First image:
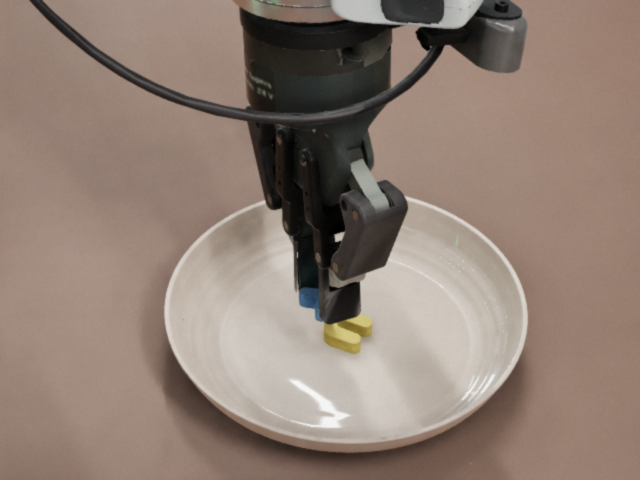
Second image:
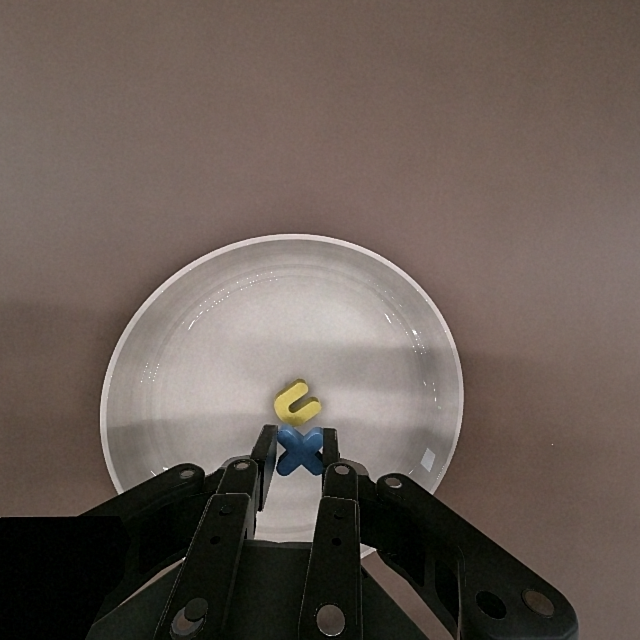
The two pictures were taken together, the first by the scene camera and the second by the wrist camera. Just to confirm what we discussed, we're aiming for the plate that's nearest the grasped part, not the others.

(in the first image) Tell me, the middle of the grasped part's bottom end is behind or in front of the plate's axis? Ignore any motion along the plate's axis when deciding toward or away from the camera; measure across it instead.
In front
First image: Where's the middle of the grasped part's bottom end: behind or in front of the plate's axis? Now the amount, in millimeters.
6.6 mm in front
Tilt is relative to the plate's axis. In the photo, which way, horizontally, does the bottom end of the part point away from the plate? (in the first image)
Right
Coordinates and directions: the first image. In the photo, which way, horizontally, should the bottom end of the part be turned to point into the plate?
Left
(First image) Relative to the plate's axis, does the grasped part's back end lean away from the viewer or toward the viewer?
Away
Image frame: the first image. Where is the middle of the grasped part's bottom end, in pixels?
(327, 306)
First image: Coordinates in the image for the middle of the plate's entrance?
(346, 308)
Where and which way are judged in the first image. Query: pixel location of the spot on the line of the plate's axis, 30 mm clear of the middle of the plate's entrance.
(347, 268)
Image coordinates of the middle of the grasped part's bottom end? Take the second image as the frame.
(302, 446)
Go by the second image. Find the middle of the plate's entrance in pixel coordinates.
(300, 417)
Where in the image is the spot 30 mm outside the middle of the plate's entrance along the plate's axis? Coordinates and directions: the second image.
(306, 446)
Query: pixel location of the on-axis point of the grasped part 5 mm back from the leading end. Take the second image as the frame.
(301, 451)
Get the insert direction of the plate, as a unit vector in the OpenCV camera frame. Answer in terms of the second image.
[-0.16, -0.11, 0.98]
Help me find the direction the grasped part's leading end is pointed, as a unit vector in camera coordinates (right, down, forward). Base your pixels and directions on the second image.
[0.02, -0.08, 1.00]
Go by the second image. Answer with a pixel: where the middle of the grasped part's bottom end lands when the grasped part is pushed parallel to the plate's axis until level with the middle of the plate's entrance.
(300, 438)
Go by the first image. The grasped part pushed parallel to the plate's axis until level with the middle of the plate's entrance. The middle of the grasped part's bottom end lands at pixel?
(326, 316)
